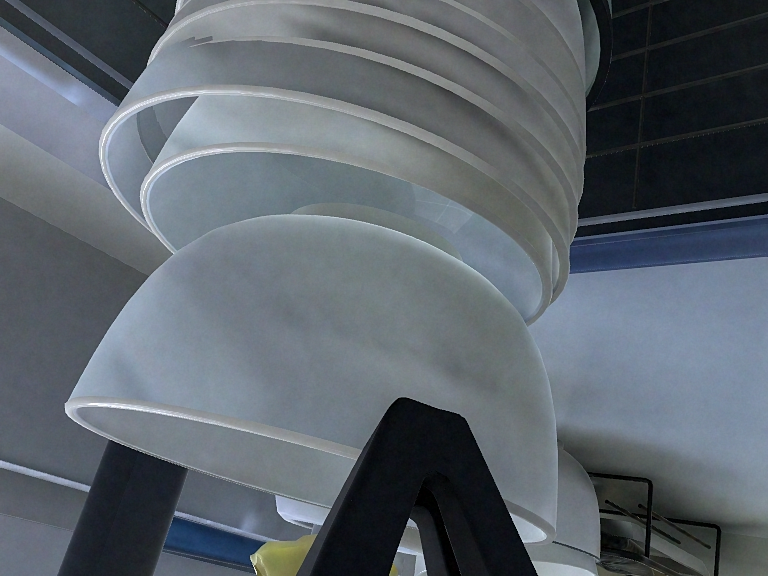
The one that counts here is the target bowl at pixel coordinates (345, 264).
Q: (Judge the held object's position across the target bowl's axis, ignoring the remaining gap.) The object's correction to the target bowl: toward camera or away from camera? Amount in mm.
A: Away from camera, 18.2 mm.

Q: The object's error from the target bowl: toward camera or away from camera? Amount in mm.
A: Toward camera, 18.2 mm.

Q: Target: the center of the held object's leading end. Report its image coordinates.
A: (373, 251)

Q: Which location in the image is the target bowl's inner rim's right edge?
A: (532, 317)

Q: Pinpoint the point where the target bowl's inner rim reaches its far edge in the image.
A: (331, 323)

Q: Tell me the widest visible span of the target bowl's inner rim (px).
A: 403

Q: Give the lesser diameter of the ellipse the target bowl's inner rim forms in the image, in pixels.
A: 157

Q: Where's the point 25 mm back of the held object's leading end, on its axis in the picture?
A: (349, 337)

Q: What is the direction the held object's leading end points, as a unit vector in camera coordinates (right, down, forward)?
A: [0.24, -0.90, 0.37]

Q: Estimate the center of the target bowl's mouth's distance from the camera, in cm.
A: 21.6 cm

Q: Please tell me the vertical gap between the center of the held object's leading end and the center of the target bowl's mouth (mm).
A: 1.5

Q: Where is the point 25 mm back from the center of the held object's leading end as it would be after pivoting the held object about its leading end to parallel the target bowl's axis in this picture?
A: (349, 337)

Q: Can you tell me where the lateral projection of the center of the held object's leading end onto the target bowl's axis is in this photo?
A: (343, 269)

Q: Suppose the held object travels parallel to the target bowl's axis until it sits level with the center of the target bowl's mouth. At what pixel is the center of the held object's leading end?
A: (374, 246)
